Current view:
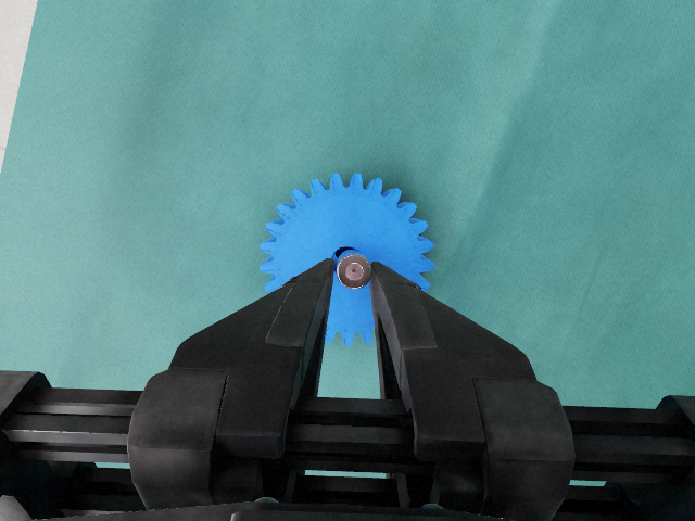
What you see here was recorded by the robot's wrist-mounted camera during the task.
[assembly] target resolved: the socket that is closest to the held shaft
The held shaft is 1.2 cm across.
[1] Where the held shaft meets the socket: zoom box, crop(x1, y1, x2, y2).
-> crop(280, 210, 390, 320)
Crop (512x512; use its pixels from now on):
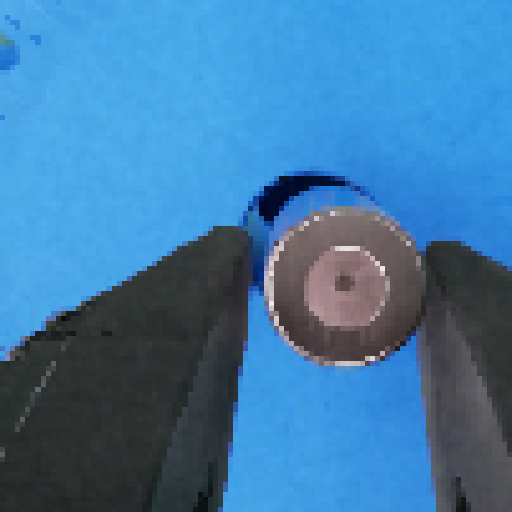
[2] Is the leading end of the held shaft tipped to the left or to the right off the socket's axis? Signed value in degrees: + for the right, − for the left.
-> 0
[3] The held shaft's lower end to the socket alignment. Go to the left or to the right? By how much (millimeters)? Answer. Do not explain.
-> 1.7 mm left
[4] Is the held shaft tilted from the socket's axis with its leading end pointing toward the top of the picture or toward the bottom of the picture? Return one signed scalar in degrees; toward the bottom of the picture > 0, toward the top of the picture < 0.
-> 5
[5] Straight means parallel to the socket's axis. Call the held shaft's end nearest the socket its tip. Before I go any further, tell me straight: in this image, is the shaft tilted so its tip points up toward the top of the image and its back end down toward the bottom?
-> No
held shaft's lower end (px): [330, 246]
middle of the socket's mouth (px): [312, 242]
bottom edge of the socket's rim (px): [312, 309]
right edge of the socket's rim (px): [381, 242]
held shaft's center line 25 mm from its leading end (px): [337, 264]
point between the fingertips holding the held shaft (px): [336, 268]
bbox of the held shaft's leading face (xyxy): [268, 185, 392, 307]
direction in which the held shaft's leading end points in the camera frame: [-0.01, -0.05, 1.00]
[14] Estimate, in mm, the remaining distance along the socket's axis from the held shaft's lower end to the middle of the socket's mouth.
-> Hard to tell when looking along the axis: probably 0 to 11 mm. A side view would settle it.
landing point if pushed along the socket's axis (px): [329, 241]
